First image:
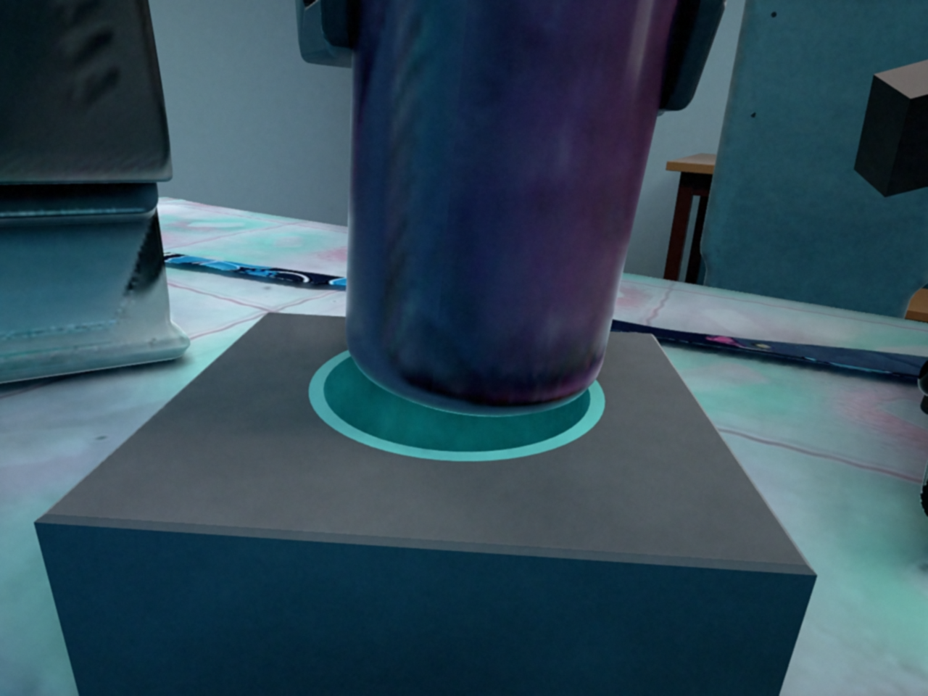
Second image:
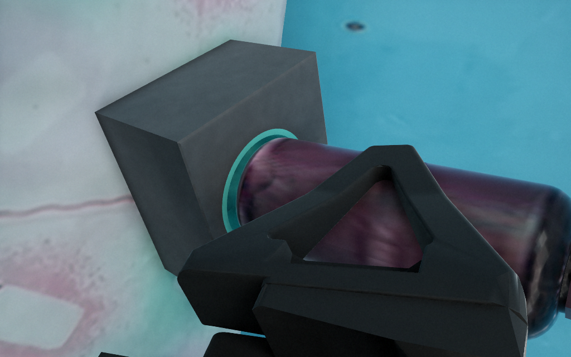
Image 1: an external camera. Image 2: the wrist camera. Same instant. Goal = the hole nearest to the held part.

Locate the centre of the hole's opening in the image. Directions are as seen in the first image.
[457, 383]
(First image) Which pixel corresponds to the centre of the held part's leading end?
[471, 361]
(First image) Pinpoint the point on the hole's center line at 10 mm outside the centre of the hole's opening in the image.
[459, 329]
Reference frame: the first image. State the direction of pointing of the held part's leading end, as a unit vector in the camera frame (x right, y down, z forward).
[-0.10, 0.90, 0.42]
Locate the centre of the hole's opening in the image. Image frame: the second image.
[267, 189]
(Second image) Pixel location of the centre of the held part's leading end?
[269, 190]
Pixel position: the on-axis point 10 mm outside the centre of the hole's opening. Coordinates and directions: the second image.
[286, 196]
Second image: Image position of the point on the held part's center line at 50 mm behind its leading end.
[382, 221]
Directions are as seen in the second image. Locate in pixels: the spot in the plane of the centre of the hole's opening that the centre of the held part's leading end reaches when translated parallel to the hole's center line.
[263, 188]
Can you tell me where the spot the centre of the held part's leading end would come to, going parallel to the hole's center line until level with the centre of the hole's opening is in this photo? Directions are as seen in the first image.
[470, 378]
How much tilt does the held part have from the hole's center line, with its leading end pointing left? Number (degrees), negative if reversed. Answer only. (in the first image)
4
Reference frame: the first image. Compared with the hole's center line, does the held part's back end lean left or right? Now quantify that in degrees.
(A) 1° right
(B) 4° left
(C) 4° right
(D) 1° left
C
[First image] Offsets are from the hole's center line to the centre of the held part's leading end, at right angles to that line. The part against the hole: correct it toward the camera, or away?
toward the camera
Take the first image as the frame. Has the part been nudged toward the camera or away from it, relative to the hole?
Away from it
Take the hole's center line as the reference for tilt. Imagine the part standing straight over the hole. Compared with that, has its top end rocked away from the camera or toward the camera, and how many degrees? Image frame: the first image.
Toward the camera, 3 degrees.
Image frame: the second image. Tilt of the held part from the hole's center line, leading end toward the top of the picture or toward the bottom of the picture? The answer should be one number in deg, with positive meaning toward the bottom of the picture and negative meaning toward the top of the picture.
5
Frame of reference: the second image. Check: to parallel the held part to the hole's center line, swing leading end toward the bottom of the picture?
No
